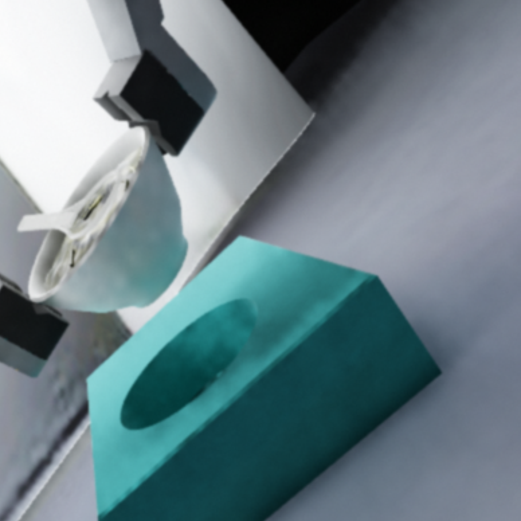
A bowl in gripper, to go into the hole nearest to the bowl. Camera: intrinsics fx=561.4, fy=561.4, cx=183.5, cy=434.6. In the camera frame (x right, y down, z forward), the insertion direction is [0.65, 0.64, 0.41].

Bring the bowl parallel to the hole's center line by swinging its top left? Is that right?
no
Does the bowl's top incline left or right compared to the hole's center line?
left
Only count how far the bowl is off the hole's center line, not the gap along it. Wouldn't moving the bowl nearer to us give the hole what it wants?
Yes
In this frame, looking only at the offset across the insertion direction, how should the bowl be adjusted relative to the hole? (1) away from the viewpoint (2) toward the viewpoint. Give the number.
2
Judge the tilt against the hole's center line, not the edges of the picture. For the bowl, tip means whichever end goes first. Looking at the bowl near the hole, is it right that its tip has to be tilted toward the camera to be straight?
Yes
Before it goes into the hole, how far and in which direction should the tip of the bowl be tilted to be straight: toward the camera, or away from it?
10.4° toward the camera
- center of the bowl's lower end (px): (159, 272)
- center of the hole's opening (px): (185, 362)
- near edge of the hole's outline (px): (205, 389)
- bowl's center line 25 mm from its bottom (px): (69, 203)
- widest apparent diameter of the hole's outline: 181 px
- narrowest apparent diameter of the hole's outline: 59 px
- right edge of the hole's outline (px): (252, 300)
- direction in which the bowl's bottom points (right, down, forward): [0.73, 0.42, 0.53]
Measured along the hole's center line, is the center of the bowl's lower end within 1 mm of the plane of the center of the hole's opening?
no
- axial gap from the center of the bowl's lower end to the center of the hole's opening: 18.0 mm
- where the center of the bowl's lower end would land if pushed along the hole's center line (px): (208, 327)
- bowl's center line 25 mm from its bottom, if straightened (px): (82, 183)
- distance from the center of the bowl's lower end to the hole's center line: 12.0 mm
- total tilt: 15.3°
